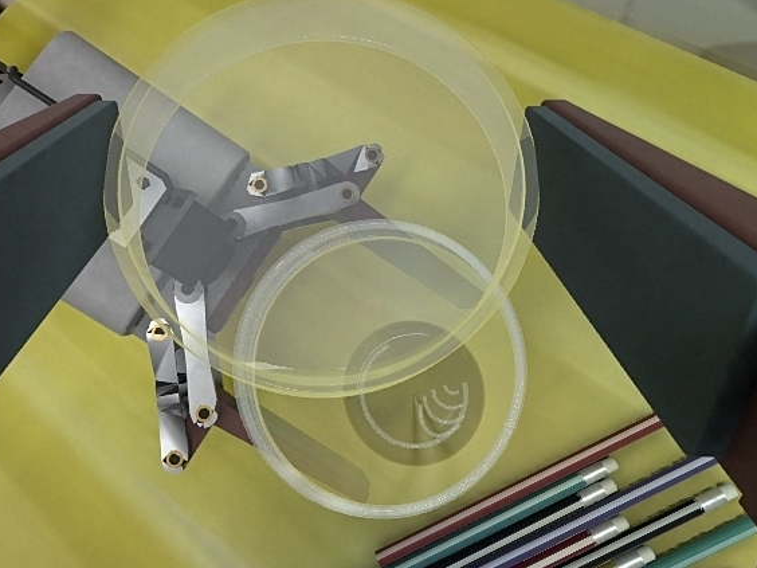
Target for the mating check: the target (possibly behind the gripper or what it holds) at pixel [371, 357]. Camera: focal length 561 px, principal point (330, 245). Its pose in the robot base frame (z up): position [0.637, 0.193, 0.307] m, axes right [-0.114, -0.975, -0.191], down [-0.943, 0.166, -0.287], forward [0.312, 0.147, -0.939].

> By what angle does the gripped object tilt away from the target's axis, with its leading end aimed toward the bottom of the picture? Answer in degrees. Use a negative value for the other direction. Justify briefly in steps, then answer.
Leading end at (322, 198)
10 mm back along its center line: (321, 177)
If it were straight, that would be at (310, 176)
The difference has a component of 0.7 px toward the bottom of the picture
At about 5.44 px/mm, that's 0.7 / 5.44 = 0.1 mm
Its tail end leans asin(0.1 / 10) = 1° that way, so its leading end points toward the top of the picture
Answer: -1

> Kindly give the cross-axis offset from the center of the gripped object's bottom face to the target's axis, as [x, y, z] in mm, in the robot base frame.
[-26.4, -1.7, 0.0]

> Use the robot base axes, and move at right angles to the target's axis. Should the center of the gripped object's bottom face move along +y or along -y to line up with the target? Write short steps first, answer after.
Move right ≈ 4.7 mm, along [-0.12, -0.99, 0.00]
Move toward the bottom of the picture ≈ 26.1 mm, along [-0.99, 0.12, 0.00]
y: 4.7 × -0.99 + 26.1 × 0.12 = -1.5 mm
Answer: -y

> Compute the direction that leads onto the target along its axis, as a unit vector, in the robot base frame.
[0.00, 0.00, -1.00]

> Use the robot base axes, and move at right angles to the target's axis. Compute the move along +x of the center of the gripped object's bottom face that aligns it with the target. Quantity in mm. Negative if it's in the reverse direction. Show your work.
Move right ≈ 4.7 mm, along [-0.12, -0.99, 0.00]
Move toward the bottom of the picture ≈ 26.1 mm, along [-0.99, 0.12, 0.00]
x: 4.7 × -0.12 + 26.1 × -0.99 = -26.4 mm
Answer: -26.4

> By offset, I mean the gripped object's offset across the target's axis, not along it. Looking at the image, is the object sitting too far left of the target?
Yes

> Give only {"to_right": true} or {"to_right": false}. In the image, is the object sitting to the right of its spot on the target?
{"to_right": false}

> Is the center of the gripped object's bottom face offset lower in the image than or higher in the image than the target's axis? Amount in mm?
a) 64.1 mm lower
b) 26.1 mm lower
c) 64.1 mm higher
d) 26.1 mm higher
d

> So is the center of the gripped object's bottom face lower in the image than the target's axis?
No
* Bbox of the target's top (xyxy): [233, 218, 526, 516]
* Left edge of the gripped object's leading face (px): (129, 198)
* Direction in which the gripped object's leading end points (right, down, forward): [0.00, 0.28, 0.96]
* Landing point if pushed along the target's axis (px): (349, 247)
